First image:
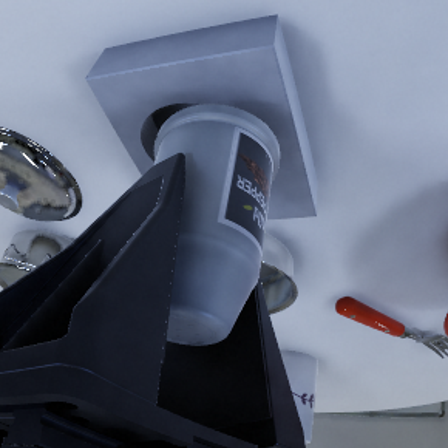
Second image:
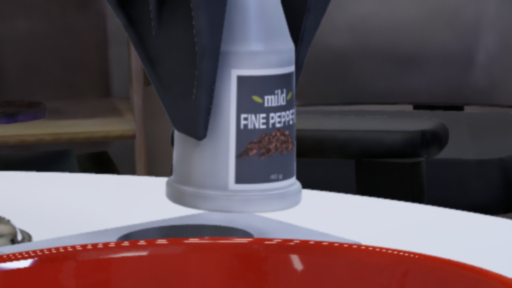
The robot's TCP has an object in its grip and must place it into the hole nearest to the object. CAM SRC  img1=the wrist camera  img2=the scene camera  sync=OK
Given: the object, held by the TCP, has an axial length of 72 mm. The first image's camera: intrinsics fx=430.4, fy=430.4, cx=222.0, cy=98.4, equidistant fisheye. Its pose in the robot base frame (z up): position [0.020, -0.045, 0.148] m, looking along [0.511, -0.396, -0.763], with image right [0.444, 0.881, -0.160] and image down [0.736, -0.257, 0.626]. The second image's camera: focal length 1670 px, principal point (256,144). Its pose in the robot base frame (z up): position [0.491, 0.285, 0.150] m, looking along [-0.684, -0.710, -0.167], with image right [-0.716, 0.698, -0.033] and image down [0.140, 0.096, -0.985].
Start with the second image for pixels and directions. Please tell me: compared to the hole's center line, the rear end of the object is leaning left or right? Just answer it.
Right
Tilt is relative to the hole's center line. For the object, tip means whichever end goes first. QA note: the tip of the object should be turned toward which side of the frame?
Right
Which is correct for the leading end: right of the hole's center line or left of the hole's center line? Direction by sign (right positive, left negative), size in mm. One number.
16.9
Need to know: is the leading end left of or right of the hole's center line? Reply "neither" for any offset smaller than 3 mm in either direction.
Right
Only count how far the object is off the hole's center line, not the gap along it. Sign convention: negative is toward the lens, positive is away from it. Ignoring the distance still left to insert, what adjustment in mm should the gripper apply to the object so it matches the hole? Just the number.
8.2
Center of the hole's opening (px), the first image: (194,145)
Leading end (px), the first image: (217,150)
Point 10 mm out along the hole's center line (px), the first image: (189,162)
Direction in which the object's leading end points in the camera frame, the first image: [0.14, -0.58, 0.80]
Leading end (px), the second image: (233,199)
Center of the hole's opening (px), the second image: (184,239)
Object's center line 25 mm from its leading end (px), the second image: (235,126)
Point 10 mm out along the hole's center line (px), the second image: (183,210)
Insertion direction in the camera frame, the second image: [0.03, 0.99, 0.17]
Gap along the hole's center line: 14.7 mm
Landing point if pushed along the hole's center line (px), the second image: (234,242)
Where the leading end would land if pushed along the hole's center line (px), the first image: (223,124)
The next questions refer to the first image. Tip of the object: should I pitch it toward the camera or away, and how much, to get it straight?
Toward, 4°
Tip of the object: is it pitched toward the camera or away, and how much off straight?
Away, 4°
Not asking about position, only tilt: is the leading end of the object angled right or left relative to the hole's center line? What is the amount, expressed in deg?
0°
